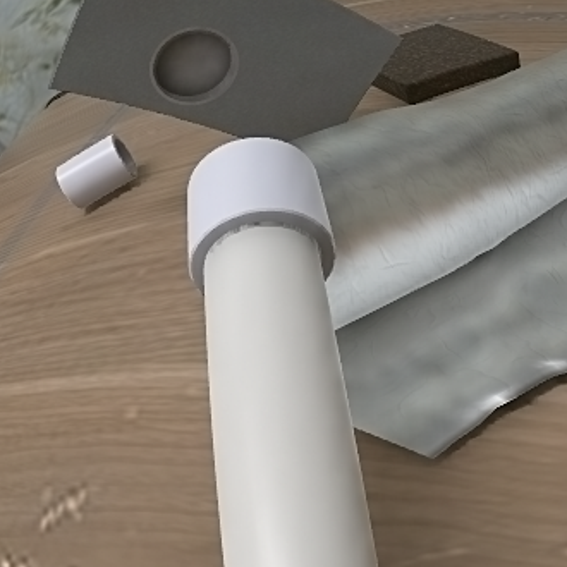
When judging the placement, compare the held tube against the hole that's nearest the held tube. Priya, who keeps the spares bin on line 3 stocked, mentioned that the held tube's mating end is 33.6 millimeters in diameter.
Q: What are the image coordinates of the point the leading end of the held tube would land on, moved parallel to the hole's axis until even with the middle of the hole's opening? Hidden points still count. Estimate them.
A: x=197, y=84

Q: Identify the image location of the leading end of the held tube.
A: x=253, y=188

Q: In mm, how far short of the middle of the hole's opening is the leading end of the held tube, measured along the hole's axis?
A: Hard to tell from nearly end-on: probably 99 to 127 mm. A look from the side would help.

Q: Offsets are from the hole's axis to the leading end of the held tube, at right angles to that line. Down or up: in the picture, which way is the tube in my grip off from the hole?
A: down

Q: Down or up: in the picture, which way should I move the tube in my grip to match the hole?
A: up

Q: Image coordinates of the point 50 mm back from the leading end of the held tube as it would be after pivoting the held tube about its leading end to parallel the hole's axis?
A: x=304, y=289

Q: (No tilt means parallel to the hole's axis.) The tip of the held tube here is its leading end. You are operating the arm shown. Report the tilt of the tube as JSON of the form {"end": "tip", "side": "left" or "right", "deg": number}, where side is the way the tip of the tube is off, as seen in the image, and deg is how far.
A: {"end": "tip", "side": "right", "deg": 8.4}

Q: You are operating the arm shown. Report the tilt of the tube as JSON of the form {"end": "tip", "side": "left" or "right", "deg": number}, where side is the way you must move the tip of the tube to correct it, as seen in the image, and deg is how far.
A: {"end": "tip", "side": "left", "deg": 8.4}

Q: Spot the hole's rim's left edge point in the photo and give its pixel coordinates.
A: x=153, y=75

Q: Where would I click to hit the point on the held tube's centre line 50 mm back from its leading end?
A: x=270, y=329

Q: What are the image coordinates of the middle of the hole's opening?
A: x=194, y=66

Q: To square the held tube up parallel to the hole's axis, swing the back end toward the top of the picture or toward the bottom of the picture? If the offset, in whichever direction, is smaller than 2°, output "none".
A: up

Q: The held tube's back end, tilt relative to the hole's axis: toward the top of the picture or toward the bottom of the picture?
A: down
